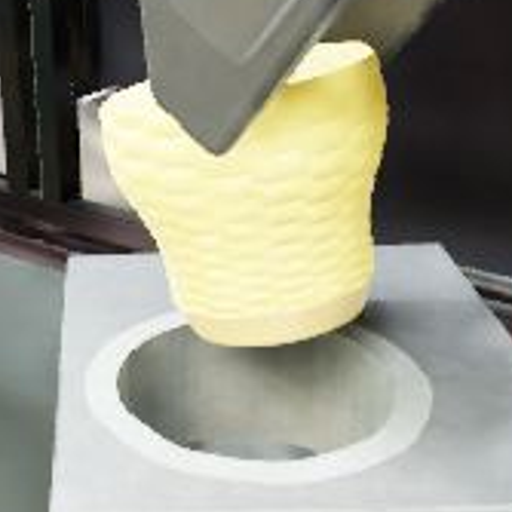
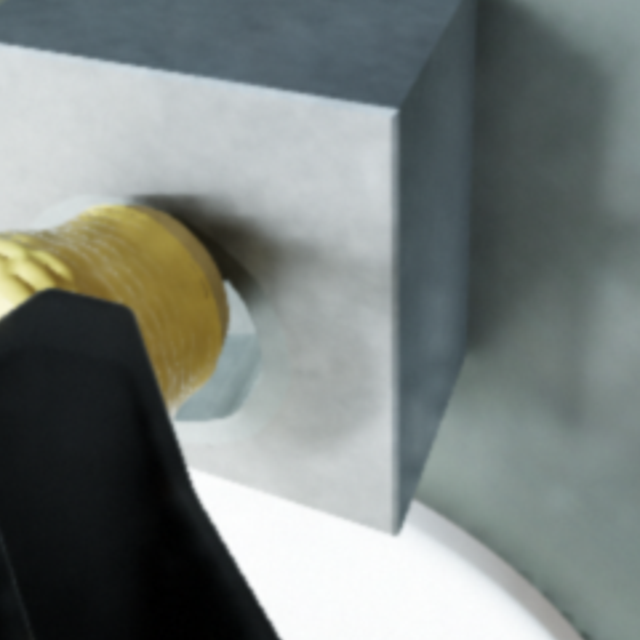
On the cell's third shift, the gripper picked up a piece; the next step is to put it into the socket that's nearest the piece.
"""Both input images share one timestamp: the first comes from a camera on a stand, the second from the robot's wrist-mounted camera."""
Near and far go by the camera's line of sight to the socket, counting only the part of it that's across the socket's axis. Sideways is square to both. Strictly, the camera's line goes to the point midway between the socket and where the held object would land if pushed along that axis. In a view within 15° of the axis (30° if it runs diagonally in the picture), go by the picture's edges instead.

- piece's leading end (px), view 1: (278, 312)
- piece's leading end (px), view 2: (158, 284)
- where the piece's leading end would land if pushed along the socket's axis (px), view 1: (277, 337)
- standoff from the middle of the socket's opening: 4.0 mm
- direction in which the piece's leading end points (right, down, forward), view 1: [0.23, 0.94, 0.26]
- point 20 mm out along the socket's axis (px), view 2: (82, 413)
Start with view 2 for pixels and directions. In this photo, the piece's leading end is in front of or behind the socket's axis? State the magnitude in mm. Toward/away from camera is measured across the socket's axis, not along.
13.0 mm in front
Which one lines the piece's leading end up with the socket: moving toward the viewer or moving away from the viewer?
away
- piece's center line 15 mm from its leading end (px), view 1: (259, 214)
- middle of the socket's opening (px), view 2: (146, 323)
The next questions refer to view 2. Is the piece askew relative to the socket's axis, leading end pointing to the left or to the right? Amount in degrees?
12.9° right
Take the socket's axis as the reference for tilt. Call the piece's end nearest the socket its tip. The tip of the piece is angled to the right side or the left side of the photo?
It is angled to the right side.
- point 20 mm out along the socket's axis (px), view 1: (256, 245)
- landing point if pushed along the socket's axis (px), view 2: (170, 267)
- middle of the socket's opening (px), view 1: (253, 380)
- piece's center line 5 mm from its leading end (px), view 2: (137, 300)
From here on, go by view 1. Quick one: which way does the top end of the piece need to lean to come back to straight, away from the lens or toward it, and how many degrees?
Toward the lens, 5.7°
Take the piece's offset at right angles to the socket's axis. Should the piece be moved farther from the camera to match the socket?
No
